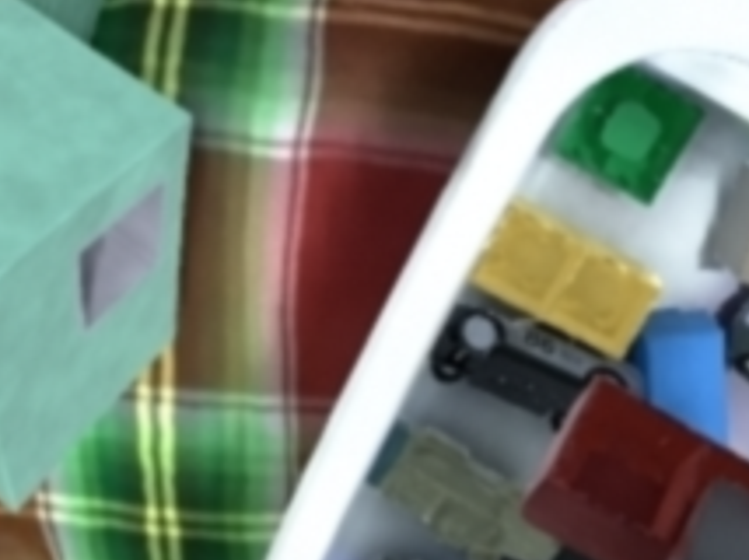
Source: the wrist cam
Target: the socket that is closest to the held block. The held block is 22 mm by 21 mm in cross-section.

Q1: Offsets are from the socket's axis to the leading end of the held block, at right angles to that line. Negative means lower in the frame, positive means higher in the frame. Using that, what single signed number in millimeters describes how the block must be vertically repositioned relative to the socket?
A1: -12 mm

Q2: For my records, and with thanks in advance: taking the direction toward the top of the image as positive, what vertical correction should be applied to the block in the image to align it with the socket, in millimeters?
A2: -12 mm

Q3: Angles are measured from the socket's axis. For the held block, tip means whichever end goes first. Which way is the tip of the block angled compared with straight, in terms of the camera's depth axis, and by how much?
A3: Toward the camera, 4°
